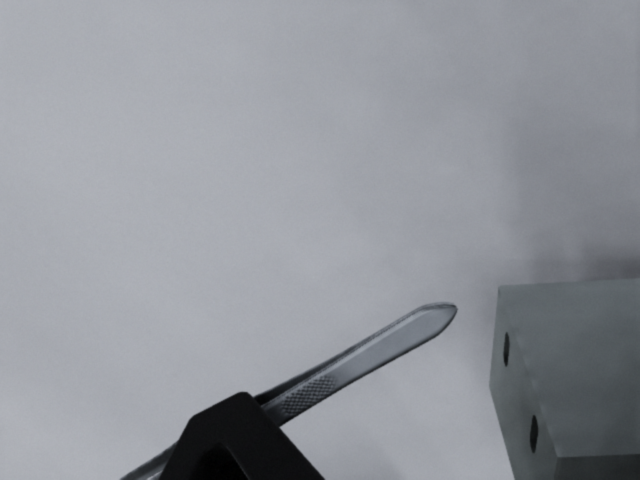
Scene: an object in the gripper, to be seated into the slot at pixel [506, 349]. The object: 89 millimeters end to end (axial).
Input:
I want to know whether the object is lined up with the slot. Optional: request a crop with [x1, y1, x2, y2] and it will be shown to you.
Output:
[340, 210, 580, 450]
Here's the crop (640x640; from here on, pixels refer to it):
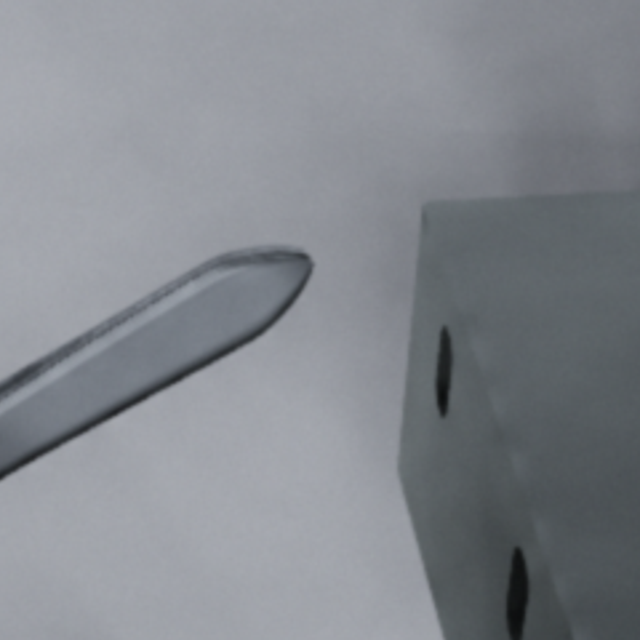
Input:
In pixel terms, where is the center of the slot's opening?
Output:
(443, 372)
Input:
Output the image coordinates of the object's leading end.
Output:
(308, 256)
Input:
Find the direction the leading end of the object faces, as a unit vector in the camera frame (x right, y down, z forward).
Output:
[0.86, -0.50, -0.05]
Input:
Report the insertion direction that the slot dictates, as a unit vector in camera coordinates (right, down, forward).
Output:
[1.00, -0.05, -0.03]
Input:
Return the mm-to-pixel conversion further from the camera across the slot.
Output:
2.8
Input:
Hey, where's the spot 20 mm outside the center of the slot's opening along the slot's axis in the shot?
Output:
(189, 384)
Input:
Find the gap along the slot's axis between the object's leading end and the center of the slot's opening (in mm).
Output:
10 mm
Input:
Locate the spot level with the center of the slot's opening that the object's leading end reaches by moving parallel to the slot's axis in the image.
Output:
(433, 250)
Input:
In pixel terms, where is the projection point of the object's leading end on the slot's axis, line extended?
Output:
(317, 378)
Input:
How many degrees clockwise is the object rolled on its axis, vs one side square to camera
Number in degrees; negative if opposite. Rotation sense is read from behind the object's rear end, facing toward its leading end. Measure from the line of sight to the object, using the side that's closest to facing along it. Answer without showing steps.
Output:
31
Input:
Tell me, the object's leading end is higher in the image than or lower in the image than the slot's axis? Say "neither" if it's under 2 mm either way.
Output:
Higher
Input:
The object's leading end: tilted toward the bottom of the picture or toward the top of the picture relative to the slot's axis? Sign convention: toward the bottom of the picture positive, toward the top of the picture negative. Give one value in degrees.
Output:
-26
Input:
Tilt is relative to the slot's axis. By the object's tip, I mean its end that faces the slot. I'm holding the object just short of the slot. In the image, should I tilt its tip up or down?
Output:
Down
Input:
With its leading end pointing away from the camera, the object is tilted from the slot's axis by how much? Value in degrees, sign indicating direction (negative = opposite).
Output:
-6
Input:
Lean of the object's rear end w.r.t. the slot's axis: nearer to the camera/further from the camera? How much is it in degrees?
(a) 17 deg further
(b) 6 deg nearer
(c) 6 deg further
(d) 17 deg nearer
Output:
c
